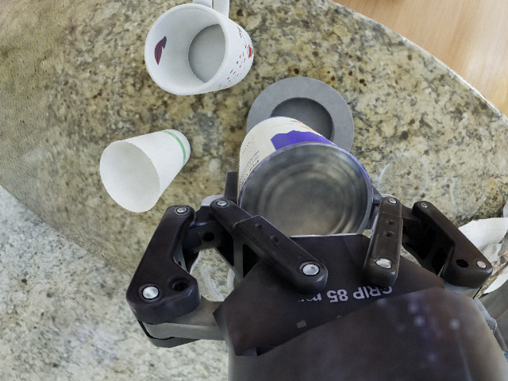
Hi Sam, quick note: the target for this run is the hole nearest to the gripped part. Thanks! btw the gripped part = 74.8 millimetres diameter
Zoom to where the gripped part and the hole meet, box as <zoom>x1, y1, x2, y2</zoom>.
<zoom>190, 70, 400, 280</zoom>
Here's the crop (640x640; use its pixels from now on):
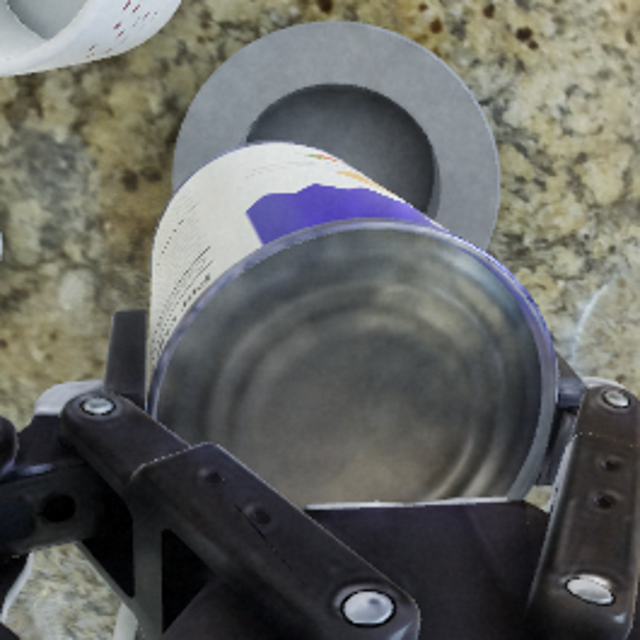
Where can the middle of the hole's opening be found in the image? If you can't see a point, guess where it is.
(335, 188)
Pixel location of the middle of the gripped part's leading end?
(274, 263)
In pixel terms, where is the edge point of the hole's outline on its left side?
(231, 182)
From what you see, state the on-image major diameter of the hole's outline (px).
210
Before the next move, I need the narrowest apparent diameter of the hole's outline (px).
202
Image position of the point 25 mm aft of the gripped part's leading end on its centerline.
(287, 287)
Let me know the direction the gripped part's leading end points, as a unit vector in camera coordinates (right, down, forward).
[-0.04, -0.39, 0.92]
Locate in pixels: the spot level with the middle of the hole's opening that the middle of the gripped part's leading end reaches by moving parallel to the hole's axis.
(291, 209)
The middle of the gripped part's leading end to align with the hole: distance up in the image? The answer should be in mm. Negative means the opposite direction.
9.6
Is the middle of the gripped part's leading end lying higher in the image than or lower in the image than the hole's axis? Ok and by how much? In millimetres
9.6 mm lower
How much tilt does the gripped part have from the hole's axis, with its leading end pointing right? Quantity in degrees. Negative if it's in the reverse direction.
-13
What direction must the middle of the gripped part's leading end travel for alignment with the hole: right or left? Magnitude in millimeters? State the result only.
16.5 mm right
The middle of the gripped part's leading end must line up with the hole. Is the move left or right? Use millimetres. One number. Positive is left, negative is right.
-16.5
